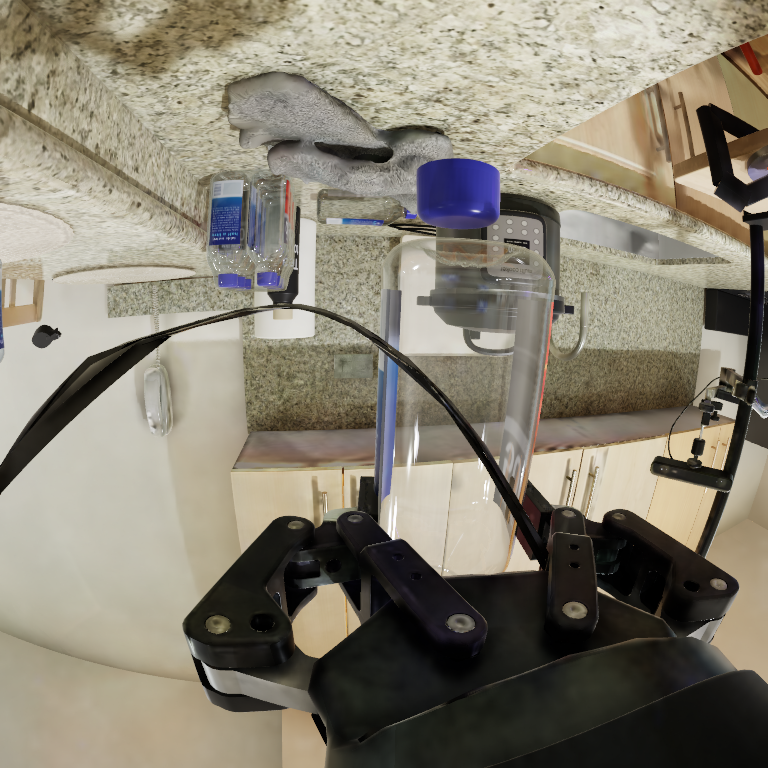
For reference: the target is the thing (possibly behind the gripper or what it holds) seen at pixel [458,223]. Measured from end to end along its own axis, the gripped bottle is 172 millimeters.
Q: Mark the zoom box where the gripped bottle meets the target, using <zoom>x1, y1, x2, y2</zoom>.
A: <zoom>330, 140, 630, 440</zoom>
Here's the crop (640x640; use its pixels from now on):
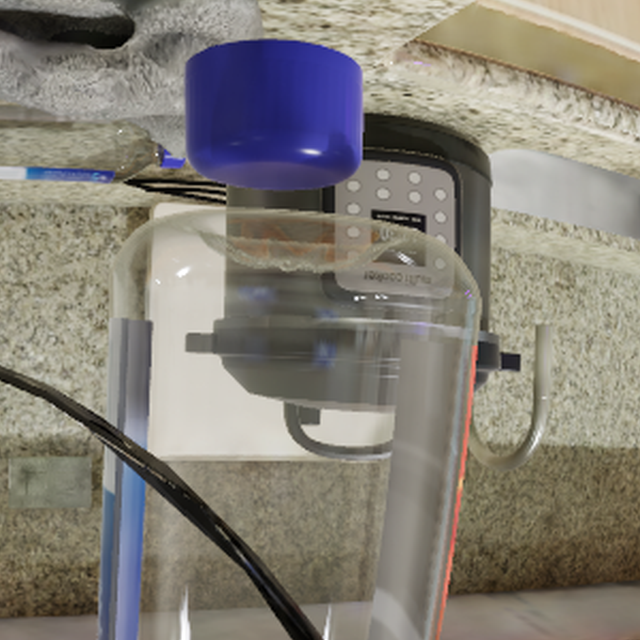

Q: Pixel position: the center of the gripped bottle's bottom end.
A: (293, 228)

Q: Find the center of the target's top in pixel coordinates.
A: (274, 177)

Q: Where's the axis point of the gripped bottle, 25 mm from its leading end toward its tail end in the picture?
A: (285, 367)

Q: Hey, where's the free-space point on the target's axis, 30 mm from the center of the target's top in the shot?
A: (271, 348)

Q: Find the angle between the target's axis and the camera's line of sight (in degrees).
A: 77.2°

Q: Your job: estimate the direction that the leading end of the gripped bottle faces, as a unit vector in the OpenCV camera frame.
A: [0.04, -0.97, -0.24]

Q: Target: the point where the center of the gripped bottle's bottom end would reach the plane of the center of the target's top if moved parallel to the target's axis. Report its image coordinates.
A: (293, 183)

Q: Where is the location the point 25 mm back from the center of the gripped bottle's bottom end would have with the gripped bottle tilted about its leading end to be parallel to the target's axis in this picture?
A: (289, 367)

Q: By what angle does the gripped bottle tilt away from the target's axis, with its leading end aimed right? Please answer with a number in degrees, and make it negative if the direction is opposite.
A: +1.7

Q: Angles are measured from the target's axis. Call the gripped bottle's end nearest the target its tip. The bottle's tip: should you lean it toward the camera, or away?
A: away

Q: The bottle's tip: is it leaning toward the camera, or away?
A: toward

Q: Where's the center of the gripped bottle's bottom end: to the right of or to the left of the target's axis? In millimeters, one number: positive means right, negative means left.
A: +3.4

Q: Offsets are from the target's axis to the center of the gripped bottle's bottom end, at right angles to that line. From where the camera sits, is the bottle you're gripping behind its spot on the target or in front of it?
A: Behind

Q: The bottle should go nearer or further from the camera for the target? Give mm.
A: Nearer, 4.5 mm.
